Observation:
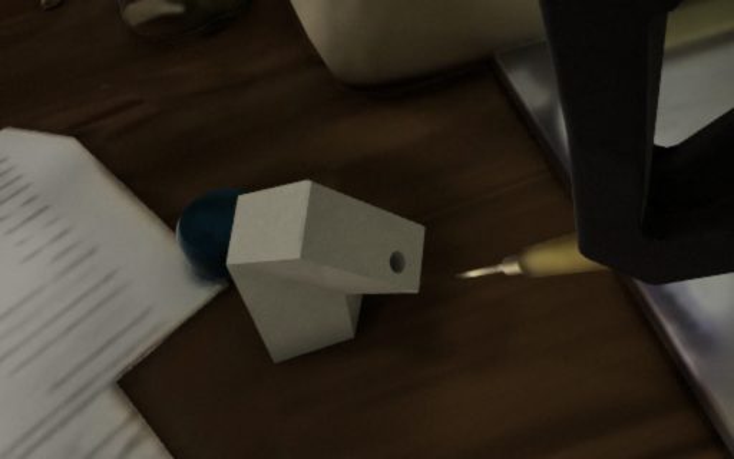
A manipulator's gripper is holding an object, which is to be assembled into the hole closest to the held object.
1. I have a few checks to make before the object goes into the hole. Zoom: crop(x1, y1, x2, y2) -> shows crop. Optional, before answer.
crop(360, 140, 580, 360)
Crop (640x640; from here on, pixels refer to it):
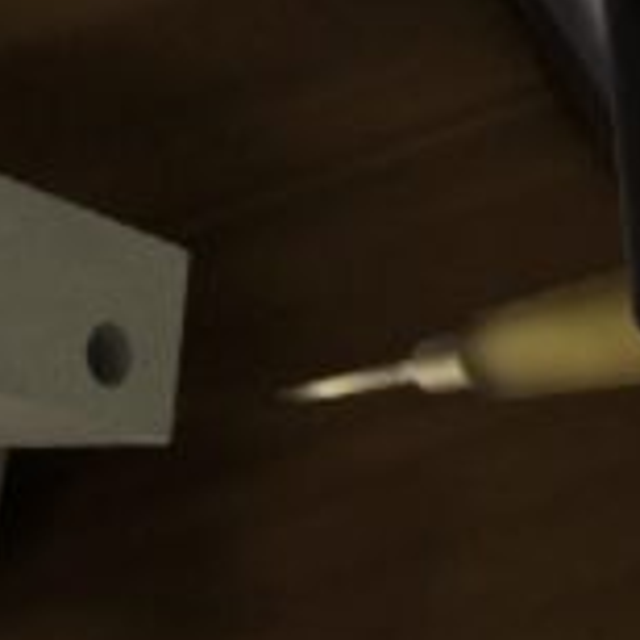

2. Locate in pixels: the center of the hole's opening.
[109, 354]

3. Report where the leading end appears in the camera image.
[275, 398]

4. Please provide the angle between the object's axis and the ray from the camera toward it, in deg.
44°

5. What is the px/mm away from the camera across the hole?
7.9

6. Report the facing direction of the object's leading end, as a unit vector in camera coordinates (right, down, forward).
[-0.57, 0.20, 0.79]

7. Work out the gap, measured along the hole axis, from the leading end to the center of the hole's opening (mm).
13 mm

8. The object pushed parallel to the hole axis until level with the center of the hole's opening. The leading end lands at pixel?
[153, 403]

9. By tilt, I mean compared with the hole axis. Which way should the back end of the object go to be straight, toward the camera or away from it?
Away from the camera, by 9°.

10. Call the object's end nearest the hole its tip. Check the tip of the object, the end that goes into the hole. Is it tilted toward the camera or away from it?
Away from it

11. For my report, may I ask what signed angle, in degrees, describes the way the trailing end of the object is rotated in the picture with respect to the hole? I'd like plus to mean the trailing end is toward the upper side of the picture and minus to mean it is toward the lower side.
+7°

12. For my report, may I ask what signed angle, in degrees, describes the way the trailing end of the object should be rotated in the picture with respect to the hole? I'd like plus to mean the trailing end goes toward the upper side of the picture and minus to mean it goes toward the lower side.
-7°

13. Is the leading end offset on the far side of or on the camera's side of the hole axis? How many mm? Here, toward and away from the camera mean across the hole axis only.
far side, 5 mm

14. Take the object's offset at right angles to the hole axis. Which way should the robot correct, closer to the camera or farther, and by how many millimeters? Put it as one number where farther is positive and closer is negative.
-5 mm

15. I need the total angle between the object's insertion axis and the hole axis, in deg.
11°
